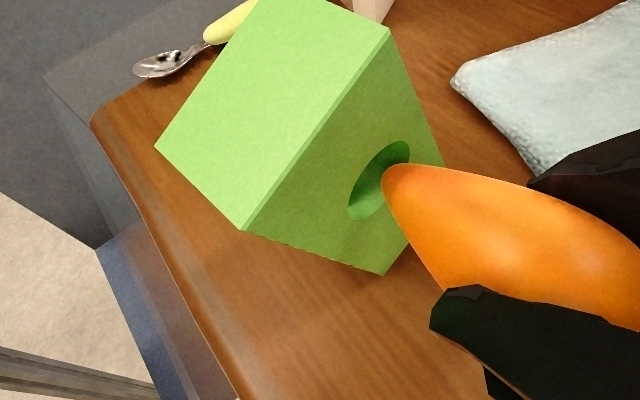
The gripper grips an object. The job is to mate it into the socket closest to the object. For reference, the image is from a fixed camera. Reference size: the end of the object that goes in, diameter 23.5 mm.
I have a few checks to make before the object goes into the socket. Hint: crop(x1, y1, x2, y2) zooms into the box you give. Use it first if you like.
crop(290, 50, 640, 400)
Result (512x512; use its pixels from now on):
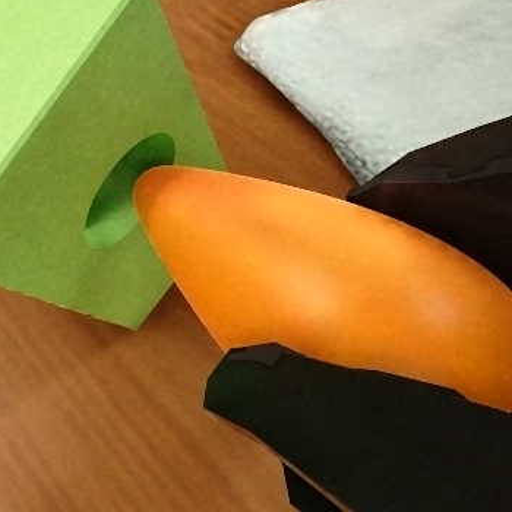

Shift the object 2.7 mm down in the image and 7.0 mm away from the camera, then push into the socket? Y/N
Yes. It's already straight, so go ahead.
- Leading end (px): [138, 179]
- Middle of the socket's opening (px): [131, 193]
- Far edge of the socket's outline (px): [152, 206]
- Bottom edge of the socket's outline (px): [93, 248]
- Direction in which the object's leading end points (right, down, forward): [-0.69, -0.56, 0.47]
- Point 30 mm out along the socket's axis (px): [274, 290]
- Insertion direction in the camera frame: [-0.69, -0.54, 0.48]
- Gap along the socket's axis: 2.7 mm
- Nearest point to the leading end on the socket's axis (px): [142, 200]
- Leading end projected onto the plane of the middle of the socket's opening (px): [127, 171]
